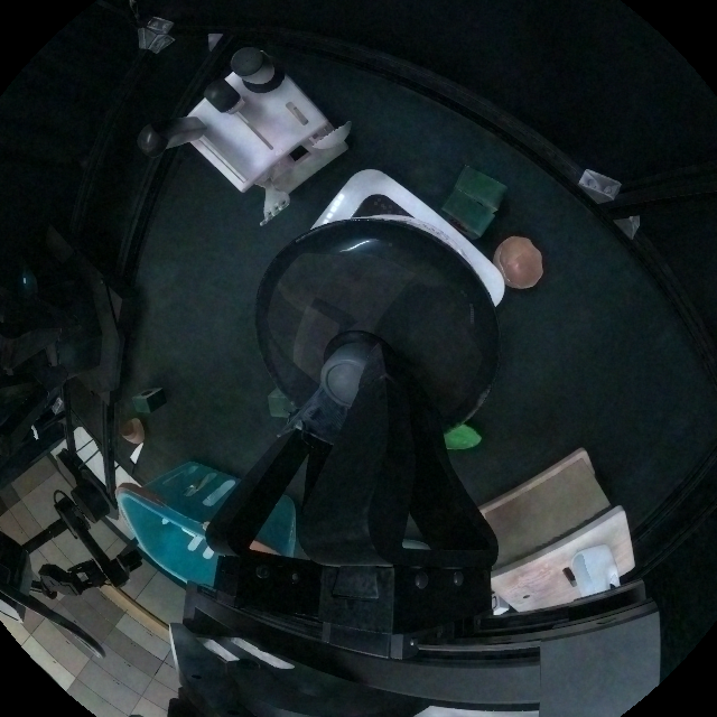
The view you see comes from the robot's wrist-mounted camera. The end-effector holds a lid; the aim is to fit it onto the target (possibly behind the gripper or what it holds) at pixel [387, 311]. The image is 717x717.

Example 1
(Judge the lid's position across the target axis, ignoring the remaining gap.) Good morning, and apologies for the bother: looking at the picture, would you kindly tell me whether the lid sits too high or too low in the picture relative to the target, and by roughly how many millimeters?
Too low, by 8.8 mm
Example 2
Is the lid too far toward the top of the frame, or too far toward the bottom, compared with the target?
Too far toward the bottom
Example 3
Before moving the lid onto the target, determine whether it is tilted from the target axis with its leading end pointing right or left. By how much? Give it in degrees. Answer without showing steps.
6° right
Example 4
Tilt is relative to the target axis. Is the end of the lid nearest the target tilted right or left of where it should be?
right
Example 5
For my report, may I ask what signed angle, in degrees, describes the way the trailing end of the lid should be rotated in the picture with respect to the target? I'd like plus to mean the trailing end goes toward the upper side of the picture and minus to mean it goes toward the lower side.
+14°
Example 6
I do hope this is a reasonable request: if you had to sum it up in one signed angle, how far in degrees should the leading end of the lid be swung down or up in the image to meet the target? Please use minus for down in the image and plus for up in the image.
-14°
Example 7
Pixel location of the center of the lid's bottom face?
(370, 347)
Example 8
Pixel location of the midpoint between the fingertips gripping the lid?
(355, 367)
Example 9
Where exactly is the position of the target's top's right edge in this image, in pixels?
(483, 316)
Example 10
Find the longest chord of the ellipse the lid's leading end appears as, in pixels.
247
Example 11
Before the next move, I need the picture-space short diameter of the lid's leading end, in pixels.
212
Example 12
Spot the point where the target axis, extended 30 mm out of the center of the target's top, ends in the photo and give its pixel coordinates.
(381, 321)
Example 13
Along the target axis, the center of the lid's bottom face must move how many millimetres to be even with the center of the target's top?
Unclear when looking along the axis: about 41 to 61 mm. A look from the side would settle it.
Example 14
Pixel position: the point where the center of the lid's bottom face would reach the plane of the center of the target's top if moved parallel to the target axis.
(382, 325)
